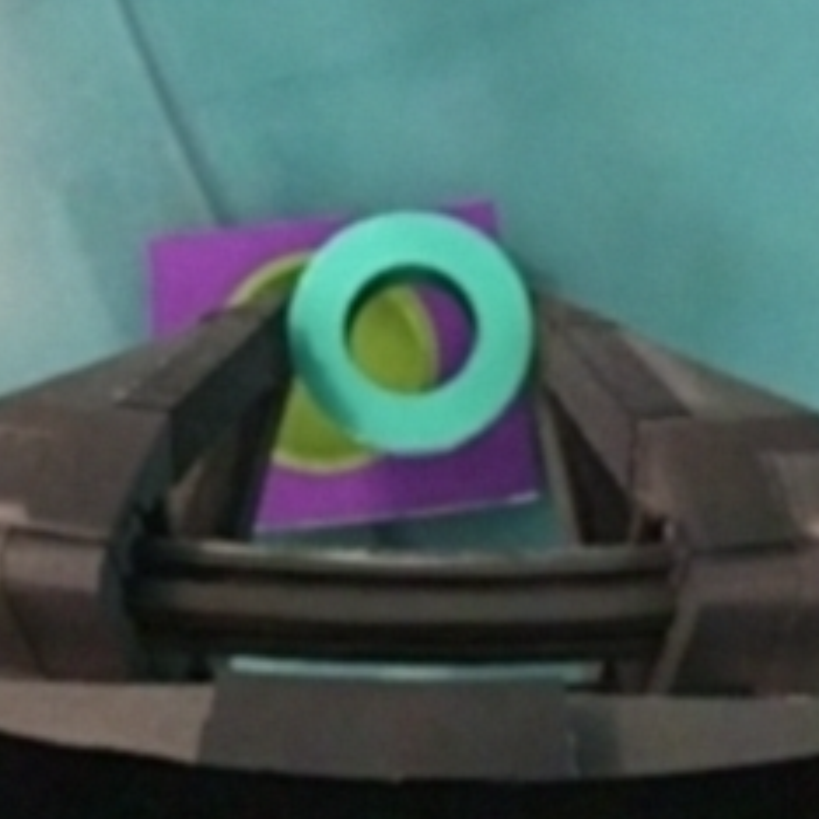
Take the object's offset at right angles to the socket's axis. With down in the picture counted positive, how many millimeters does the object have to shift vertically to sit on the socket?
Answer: -1 mm
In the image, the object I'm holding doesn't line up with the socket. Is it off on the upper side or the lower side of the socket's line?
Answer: lower
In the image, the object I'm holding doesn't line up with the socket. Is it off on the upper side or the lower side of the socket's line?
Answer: lower
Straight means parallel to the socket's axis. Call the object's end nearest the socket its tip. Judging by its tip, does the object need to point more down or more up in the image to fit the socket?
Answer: down
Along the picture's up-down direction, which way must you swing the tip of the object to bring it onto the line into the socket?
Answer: Downward
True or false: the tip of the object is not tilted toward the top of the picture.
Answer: False
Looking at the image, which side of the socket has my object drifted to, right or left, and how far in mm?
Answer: Right, 20 mm
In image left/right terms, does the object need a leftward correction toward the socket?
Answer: Yes
